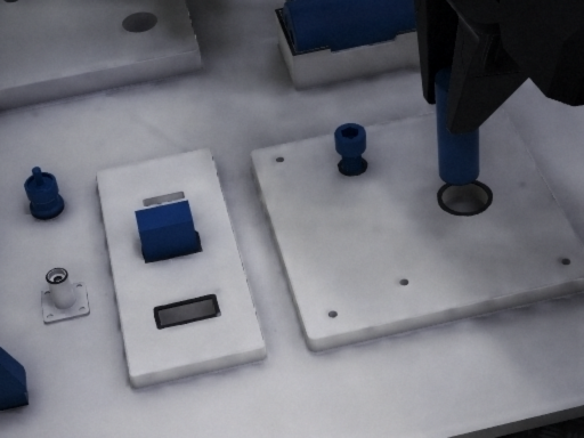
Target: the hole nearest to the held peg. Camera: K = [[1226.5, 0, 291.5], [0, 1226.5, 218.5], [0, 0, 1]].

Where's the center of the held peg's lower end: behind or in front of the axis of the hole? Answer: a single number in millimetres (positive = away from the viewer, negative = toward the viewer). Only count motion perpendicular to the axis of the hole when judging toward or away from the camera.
3.0
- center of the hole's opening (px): x=464, y=196
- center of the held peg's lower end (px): x=459, y=172
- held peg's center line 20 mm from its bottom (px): x=458, y=135
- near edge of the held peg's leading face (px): x=458, y=186
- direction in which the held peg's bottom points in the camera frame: [0.12, 0.68, 0.72]
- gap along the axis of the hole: 10.2 mm
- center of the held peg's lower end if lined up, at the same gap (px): x=465, y=177
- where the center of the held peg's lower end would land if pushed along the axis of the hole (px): x=458, y=191
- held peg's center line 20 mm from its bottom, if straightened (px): x=459, y=133
